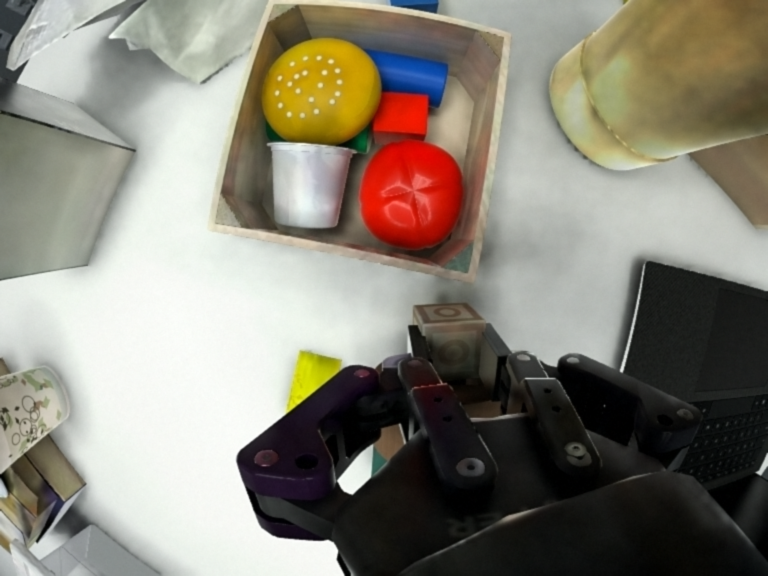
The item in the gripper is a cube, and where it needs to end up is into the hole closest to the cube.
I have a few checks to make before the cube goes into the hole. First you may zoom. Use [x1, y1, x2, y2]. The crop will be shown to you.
[390, 300, 500, 410]
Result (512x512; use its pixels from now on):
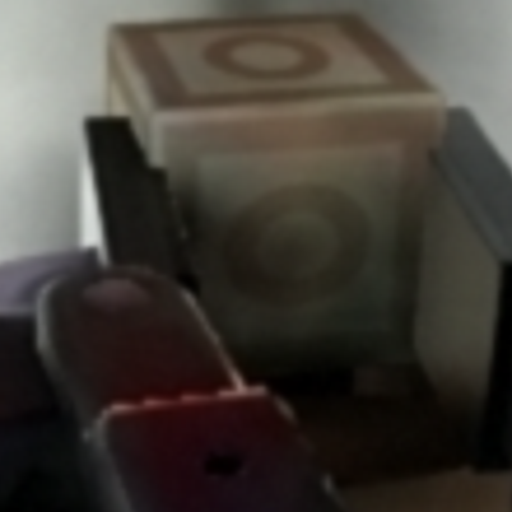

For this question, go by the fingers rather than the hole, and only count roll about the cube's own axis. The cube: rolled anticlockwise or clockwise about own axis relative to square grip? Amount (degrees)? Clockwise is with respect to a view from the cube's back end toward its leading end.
Anticlockwise, 4 degrees

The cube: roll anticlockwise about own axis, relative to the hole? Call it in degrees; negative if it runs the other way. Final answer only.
7

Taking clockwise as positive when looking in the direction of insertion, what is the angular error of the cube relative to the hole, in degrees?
-7°

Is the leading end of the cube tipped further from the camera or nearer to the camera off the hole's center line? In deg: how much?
Further, 7 degrees

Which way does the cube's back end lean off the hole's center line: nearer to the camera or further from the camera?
Nearer

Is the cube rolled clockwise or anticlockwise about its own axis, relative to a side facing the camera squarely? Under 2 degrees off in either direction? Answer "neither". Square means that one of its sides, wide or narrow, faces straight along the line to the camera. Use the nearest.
Anticlockwise

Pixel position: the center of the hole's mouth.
(249, 339)

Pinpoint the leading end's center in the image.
(256, 312)

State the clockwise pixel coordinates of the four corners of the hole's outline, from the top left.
(106, 289), (361, 293), (414, 394), (115, 392)

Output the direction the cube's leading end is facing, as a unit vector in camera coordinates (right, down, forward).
[0.02, 0.97, 0.25]

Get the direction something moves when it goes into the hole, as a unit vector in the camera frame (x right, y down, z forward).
[-0.03, 0.99, 0.14]

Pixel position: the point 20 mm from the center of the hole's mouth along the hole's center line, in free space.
(262, 161)

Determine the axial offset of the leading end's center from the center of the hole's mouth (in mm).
3 mm

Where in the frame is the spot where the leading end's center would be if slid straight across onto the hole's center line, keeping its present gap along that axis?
(251, 311)

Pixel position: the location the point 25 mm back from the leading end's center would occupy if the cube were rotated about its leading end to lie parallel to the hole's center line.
(272, 86)

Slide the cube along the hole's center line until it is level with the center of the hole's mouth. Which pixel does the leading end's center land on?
(254, 340)
